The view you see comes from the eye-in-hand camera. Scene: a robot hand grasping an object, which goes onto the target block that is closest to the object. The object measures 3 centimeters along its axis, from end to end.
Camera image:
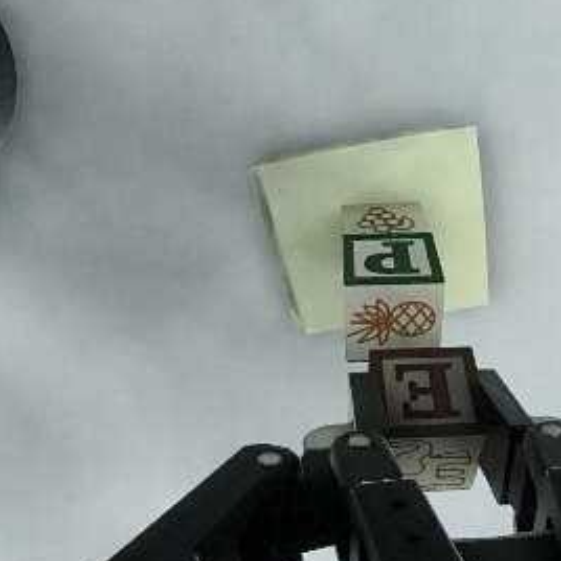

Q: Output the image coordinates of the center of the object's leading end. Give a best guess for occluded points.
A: (416,380)

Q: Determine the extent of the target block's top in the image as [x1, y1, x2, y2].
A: [342, 280, 446, 363]

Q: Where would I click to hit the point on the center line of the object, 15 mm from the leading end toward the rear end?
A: (422,422)

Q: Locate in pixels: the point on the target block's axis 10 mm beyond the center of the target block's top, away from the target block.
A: (396,345)

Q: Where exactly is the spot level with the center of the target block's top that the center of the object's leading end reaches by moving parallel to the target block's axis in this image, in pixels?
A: (412,354)

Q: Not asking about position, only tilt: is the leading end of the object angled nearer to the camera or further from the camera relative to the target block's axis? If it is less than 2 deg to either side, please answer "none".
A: nearer

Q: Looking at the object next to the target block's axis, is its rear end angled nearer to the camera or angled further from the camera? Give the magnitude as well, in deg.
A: 9 deg further

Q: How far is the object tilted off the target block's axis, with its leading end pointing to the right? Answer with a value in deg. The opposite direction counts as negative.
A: 0

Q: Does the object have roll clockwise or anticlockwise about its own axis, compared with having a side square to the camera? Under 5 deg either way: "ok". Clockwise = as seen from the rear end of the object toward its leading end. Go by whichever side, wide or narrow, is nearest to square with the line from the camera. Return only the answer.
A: clockwise

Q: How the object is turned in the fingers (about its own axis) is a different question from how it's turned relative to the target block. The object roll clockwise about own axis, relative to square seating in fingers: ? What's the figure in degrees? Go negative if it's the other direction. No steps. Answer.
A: -1

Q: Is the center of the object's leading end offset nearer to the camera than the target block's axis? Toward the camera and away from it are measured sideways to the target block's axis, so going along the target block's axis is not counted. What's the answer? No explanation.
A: no

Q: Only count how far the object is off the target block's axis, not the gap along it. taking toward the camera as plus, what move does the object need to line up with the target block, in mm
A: +12.7 mm

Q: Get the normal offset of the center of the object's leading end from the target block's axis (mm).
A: 13.4
